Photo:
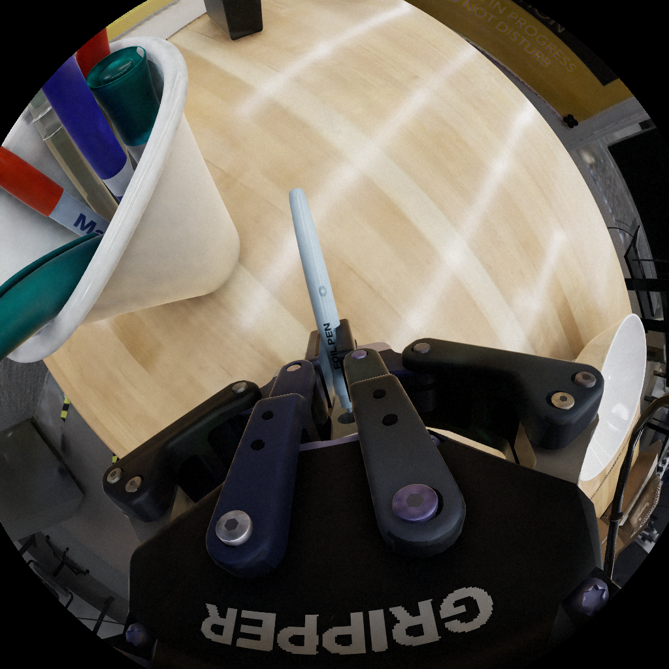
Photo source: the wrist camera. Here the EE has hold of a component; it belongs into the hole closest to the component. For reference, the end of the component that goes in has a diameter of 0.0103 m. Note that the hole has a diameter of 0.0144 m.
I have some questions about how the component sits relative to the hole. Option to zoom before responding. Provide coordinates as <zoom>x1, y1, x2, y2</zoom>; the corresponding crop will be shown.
<zoom>300, 340, 420, 460</zoom>
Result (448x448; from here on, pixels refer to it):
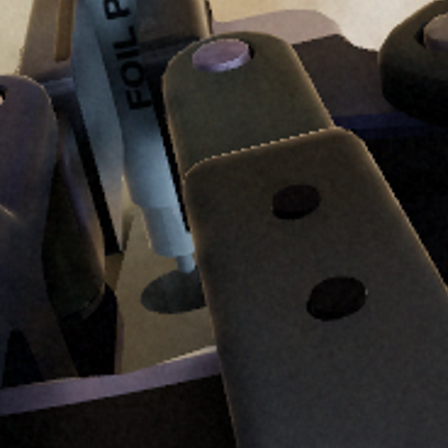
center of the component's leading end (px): (187, 271)
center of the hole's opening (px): (187, 288)
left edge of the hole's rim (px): (140, 300)
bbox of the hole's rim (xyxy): [140, 264, 236, 313]
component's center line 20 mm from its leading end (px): (157, 153)
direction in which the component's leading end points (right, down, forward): [0.22, 0.92, 0.33]
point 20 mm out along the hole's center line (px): (154, 165)
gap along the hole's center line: 4.4 mm
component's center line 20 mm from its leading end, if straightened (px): (153, 143)
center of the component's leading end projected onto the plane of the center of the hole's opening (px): (194, 298)
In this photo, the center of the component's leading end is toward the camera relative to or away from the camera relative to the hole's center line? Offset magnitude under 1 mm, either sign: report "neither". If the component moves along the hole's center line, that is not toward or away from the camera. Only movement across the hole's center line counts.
toward
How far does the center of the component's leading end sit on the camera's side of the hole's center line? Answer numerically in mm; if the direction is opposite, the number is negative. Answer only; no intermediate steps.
3.6
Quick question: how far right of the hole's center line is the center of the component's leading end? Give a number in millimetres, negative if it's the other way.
0.5
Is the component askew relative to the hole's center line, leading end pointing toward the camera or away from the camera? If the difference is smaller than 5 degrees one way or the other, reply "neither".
away
